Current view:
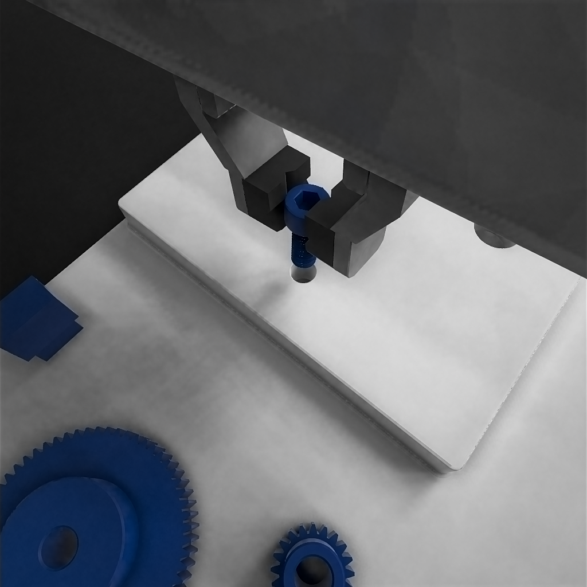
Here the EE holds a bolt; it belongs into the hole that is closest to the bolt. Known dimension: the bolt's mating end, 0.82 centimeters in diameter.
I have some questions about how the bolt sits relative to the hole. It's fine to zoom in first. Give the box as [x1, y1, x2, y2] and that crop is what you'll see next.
[250, 190, 360, 300]
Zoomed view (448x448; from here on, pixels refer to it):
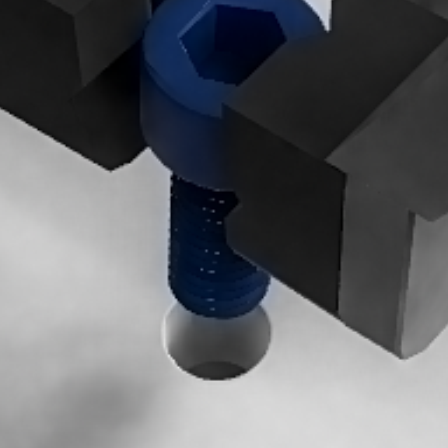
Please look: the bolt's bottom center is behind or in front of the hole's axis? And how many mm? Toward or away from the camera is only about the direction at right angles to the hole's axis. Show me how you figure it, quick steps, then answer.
Bottom at (219, 281), hole at (216, 332)
Gap along the axis ≈ 9.3 mm
Pushed straight in, it lands at (219, 335)
Its miss has a component of 3.8 px toward the viewer
Scale that way ≈ 10.27 px/mm
Offset = 3.8 / 10.27 = 0.4 mm
So: in front, 0.4 mm
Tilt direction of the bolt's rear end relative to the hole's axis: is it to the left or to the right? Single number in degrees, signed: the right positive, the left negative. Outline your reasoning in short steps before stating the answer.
Bottom at (219, 281)
20 mm back along its center line: (231, 121)
If it were straight, that would be at (219, 137)
The difference has a component of 11.7 px to the right
At about 14.18 px/mm, that's 11.7 / 14.18 = 0.8 mm
Its rear end leans asin(0.8 / 20) = 2° that way, so its bottom points to the left
So: 2
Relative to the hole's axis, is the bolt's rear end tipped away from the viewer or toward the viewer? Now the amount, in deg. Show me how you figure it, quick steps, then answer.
If it were straight, the bolt would be seen about 30° from end-on
It's seen about 34° from end-on
Its rear end leans 34 - 30 = 4° away from the viewer, so its bottom points toward the viewer
So: away, 4 degrees
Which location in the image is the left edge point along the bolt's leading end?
(167, 279)
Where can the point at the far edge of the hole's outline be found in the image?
(216, 286)
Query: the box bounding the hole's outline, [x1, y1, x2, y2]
[164, 286, 268, 378]
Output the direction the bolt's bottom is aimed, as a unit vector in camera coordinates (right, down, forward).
[-0.02, 0.49, 0.87]
